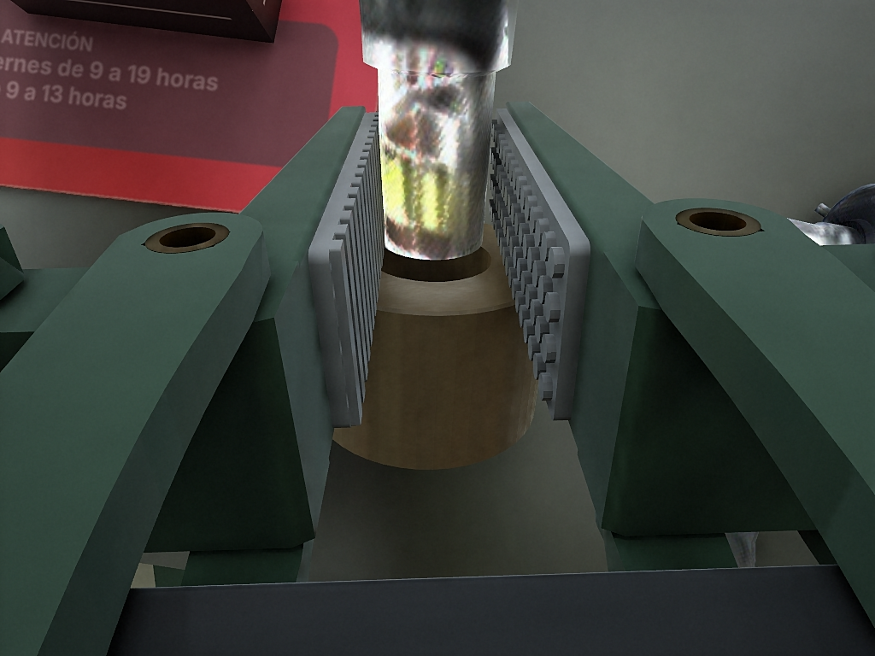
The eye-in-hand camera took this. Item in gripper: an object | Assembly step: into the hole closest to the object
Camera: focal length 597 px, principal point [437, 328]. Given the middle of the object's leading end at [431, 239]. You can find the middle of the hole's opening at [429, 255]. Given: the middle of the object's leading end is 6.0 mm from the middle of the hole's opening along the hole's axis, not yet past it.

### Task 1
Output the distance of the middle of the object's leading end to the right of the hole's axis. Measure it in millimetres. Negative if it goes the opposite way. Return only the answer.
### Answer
0

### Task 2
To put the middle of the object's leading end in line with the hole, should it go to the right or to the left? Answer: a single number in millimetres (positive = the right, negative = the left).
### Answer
0

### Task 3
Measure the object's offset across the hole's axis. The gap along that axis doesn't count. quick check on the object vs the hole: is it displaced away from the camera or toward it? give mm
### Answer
toward the camera, 6 mm

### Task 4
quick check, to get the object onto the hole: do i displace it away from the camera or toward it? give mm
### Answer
away from the camera, 6 mm

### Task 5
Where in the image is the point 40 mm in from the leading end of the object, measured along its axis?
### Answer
[436, 13]

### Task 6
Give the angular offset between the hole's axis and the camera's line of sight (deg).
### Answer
68.0°

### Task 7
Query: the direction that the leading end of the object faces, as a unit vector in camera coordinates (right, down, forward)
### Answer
[-0.03, 0.87, 0.50]

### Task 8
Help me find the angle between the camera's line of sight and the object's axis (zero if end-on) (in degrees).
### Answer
68.6°

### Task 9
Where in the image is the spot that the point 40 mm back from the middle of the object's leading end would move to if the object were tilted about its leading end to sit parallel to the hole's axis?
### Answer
[439, 13]

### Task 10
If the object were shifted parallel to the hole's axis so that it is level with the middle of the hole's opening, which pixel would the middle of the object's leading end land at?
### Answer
[430, 267]

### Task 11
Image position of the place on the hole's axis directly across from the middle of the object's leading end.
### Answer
[430, 228]

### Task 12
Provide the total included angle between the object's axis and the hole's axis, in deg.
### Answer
1.1°

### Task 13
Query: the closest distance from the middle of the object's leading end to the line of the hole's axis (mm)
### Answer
6 mm
